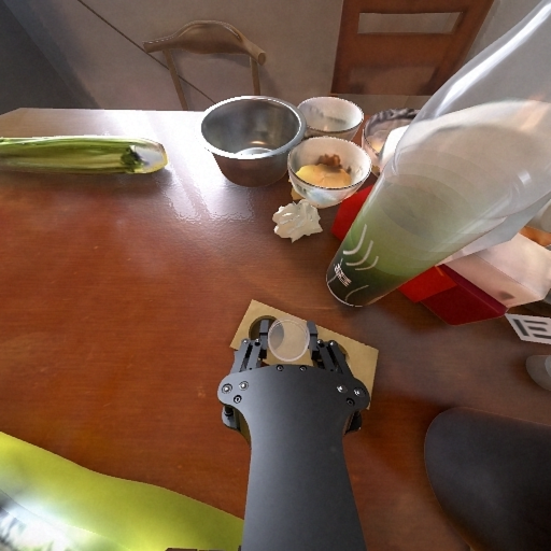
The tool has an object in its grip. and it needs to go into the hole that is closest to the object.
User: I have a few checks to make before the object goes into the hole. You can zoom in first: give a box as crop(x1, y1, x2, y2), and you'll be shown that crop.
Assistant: crop(210, 270, 330, 390)
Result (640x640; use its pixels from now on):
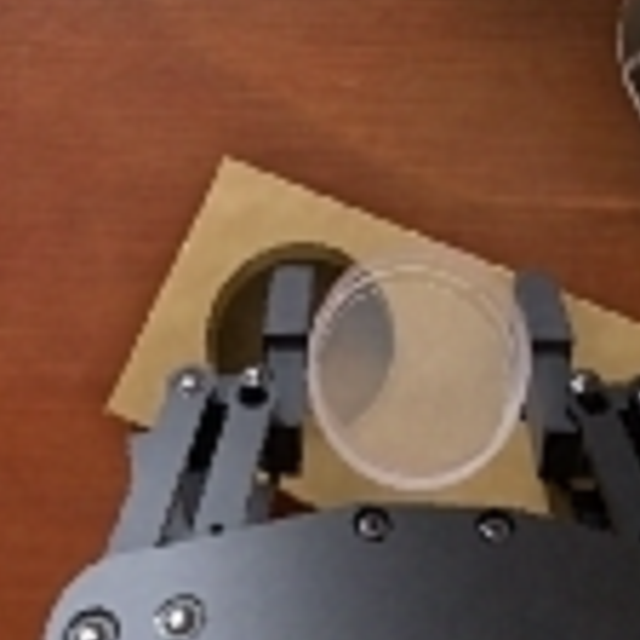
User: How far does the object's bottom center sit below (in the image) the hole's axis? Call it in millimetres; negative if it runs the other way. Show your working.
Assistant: Bottom at (412, 378), hole at (299, 337)
Gap along the axis ≈ 18.9 mm
Pushed straight in, it lands at (406, 389)
Its miss has a component of 51.8 px down in the image
Scale that way ≈ 5.33 px/mm
Offset = 51.8 / 5.33 = 9.7 mm
So: 9.7
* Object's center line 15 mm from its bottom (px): (418, 360)
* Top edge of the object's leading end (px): (409, 282)
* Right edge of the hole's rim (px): (394, 337)
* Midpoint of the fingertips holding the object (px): (413, 320)
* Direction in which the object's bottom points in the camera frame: [-0.01, 0.51, 0.86]
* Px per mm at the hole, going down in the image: 5.2
